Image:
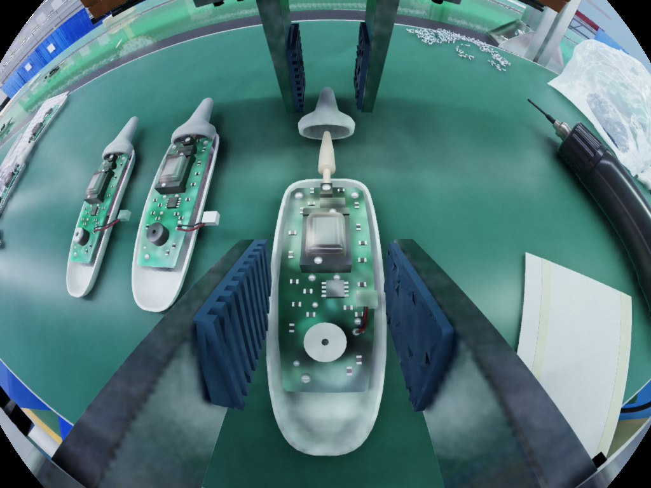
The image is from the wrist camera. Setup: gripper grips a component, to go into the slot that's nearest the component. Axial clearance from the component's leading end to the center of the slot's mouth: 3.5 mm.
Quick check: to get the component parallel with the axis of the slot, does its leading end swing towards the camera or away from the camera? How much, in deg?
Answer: towards, 8 degrees
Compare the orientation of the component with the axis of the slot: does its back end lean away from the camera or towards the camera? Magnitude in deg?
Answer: towards, 8 degrees
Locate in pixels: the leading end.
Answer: [326, 133]
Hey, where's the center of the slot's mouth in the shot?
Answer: [326, 131]
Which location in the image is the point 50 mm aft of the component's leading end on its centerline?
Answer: [326, 224]
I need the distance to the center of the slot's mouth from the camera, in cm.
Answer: 12.4 cm
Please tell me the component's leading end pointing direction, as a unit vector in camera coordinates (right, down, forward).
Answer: [0.01, -0.88, 0.48]
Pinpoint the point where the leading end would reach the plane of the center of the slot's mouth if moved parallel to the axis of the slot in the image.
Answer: [327, 128]
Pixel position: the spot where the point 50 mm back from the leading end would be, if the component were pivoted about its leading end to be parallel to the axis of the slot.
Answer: [325, 234]
